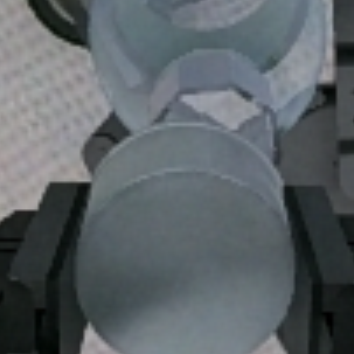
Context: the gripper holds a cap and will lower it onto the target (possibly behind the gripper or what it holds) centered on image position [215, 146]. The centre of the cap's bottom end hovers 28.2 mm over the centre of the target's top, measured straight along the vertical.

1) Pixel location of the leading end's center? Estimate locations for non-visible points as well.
(186, 218)

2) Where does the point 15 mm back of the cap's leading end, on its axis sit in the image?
(185, 256)

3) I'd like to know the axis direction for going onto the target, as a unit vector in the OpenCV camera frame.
[-0.02, -0.31, 0.95]

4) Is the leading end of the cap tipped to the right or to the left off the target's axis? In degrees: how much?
0°

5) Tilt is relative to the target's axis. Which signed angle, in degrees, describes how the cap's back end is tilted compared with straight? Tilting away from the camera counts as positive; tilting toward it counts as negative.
-7°

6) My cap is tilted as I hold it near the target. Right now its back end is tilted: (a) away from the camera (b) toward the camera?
b
